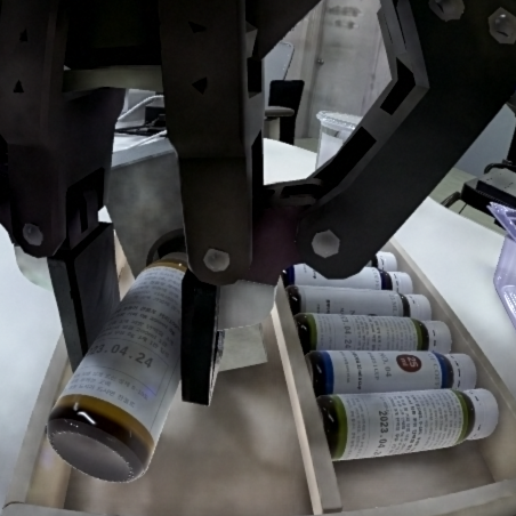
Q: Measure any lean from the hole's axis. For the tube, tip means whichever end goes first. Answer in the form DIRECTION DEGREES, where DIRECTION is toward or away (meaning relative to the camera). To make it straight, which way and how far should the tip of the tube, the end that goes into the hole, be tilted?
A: away 3

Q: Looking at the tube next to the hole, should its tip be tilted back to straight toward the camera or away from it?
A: Its tip should be tilted back away from the camera.

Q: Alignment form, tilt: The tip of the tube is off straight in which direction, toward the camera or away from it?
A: The tip is off straight by 3° toward the camera.

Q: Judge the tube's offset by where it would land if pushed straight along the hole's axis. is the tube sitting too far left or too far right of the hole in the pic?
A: too far left

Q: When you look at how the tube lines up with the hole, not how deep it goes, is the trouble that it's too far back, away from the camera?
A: Yes

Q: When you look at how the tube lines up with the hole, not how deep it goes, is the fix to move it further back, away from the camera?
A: No

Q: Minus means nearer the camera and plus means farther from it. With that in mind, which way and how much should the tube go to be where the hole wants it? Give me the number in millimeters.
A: -2.3 mm

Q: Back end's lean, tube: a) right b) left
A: b
